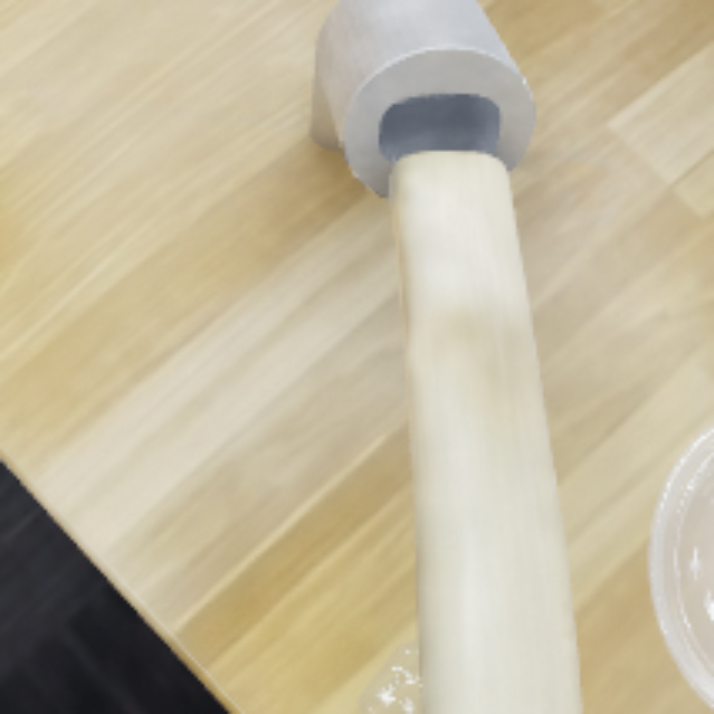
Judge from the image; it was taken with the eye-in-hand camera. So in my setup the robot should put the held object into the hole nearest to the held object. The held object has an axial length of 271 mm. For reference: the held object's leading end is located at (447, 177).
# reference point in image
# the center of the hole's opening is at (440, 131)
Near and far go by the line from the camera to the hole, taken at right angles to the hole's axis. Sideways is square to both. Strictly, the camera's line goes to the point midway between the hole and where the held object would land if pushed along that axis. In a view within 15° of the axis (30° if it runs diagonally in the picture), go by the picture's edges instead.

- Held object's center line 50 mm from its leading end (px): (469, 347)
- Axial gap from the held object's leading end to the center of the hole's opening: 2 mm
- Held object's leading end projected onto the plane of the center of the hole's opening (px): (445, 171)
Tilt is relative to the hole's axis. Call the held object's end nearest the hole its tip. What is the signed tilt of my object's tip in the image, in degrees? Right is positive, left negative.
10°
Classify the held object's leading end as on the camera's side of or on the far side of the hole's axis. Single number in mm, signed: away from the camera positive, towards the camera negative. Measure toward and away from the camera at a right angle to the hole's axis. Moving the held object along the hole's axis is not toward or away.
12
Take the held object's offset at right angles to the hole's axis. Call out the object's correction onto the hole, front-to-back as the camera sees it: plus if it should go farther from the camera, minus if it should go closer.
-12 mm
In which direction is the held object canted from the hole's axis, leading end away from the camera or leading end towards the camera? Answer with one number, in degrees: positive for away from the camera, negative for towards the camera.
-5
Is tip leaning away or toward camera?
toward
